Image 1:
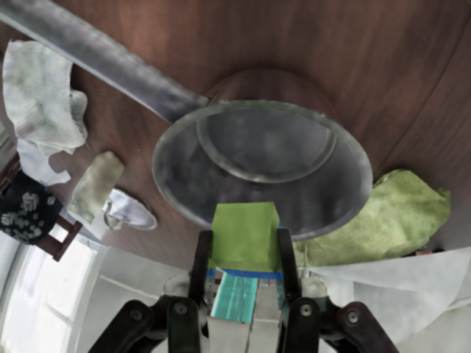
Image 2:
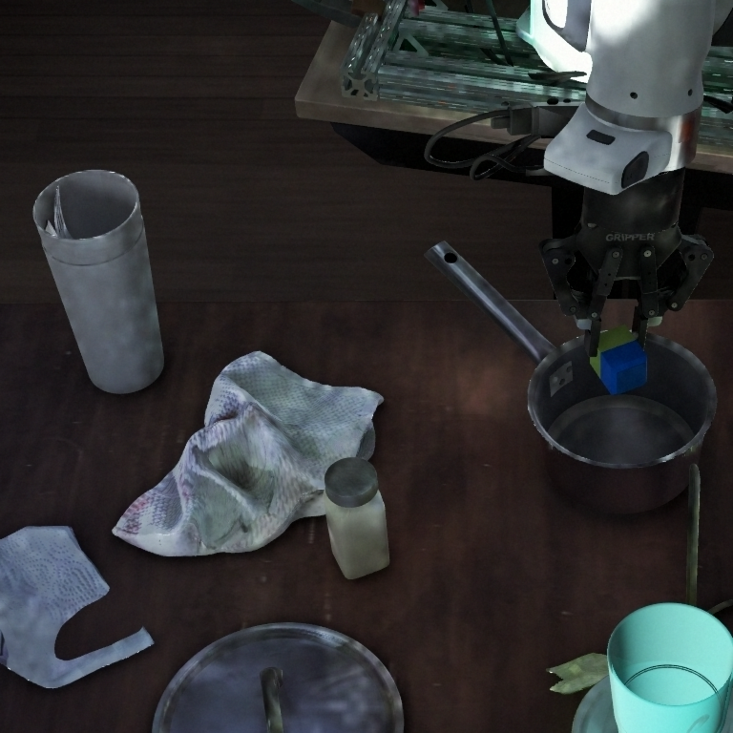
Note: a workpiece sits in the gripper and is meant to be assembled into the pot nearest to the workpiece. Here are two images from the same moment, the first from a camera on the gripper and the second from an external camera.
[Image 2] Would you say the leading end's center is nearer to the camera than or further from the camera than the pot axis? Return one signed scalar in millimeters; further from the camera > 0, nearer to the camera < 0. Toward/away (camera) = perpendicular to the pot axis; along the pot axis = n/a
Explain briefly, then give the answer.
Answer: Image 2: leading end at (618, 373), pot at (621, 396)
Image 1: leading end at (254, 220), pot at (258, 201)
Let g be the gap along the axis, d the offset away from image 2's camera, and s the offset to the right in image 2
s ≈ -2.7 mm
In image 2 it looks 18.9 mm out along the axis: 0.68 g + 0.74 d = 18.9
In image 1 it looks 11.8 mm out along the axis: 0.84 g - 0.53 d + 0.09 s = 11.8
Solving: g = 19.3 mm, d = 7.8 mm
Answer: 7.8

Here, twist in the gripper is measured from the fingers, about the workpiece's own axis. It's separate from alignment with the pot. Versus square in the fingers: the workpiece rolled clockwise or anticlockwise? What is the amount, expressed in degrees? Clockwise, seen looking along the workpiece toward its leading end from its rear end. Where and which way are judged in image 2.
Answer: anticlockwise, 16°

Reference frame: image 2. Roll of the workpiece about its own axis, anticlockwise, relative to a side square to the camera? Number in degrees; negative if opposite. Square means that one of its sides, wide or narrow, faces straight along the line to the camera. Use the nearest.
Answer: 28

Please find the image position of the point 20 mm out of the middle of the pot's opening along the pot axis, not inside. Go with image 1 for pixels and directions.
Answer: (255, 227)

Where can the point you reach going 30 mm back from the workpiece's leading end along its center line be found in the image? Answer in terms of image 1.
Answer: (246, 267)

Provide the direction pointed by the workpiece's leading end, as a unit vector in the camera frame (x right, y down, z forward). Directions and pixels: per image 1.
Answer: [0.18, -0.77, 0.61]

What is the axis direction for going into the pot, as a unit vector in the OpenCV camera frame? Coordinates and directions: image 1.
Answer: [0.17, -0.76, 0.62]

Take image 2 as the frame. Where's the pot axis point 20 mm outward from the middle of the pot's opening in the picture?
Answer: (621, 380)

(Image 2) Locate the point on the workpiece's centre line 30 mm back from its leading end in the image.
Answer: (618, 348)

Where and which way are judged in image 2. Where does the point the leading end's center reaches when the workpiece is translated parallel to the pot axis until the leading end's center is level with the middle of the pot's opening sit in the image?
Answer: (618, 389)

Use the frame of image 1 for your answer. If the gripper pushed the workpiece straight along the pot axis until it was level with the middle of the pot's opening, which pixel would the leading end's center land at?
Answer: (257, 194)
